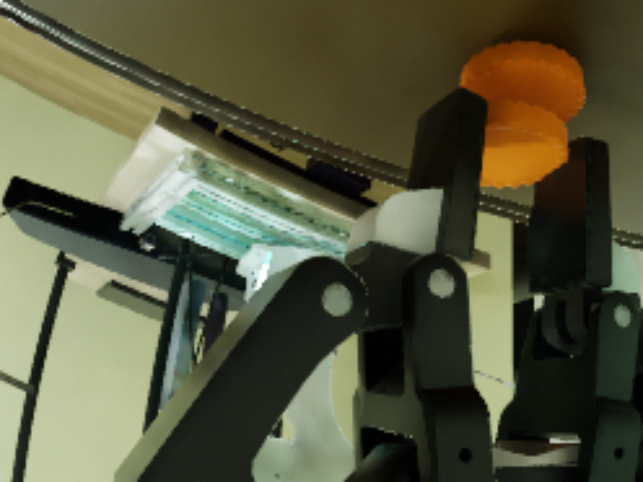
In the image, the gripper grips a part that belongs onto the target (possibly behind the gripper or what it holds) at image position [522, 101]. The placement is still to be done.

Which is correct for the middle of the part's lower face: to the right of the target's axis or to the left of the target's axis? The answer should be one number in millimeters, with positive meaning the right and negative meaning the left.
-5.3

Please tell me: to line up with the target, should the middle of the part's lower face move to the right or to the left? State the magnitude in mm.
5.3 mm right

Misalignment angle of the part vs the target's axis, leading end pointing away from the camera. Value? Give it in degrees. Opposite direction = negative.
-1

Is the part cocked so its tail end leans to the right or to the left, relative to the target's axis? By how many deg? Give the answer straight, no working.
0°
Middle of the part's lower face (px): (502, 135)
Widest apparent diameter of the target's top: 126 px
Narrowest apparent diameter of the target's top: 74 px
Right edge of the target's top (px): (585, 99)
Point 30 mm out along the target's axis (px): (526, 207)
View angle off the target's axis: 54°

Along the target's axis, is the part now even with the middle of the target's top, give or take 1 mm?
No
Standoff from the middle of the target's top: 9.3 mm
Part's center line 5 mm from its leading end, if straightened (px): (502, 152)
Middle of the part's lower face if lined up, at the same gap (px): (523, 131)
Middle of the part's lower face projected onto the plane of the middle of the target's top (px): (501, 105)
